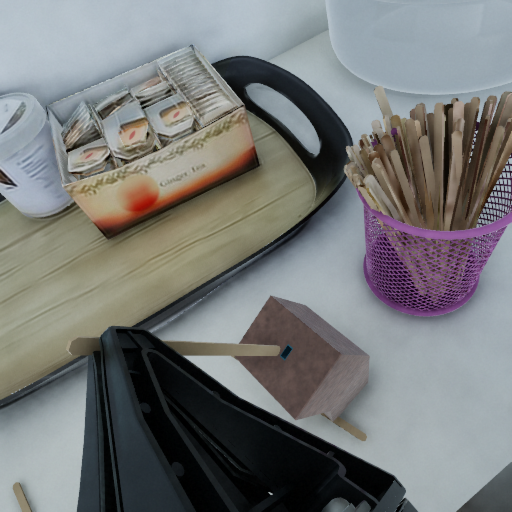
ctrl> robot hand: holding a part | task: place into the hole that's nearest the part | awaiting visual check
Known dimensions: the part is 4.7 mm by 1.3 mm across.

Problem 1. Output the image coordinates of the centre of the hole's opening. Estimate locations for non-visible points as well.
(286, 352)
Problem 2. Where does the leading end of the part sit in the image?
(278, 350)
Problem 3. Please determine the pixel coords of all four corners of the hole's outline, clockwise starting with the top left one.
(287, 345), (291, 349), (284, 359), (280, 355)
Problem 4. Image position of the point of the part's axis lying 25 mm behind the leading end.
(250, 350)
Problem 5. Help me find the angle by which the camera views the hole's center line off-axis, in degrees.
28°
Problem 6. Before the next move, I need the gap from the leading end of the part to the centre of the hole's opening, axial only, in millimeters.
8.7 mm
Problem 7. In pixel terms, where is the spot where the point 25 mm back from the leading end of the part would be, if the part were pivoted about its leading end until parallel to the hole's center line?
(250, 349)
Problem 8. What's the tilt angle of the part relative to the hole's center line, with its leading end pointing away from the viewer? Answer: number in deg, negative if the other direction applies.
0
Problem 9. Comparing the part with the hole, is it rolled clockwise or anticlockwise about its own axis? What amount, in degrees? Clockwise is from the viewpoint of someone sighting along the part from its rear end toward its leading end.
Can't tell exactly from this view: probably between 12° anticlockwise and 41° anticlockwise. I'd look again from closer, or from another side.
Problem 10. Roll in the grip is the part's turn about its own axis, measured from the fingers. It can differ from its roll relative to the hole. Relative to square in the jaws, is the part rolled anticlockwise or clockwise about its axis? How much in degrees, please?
Unclear from this view: somewhere between 22° anticlockwise and 51° anticlockwise. I'd look again from closer, or from another side.
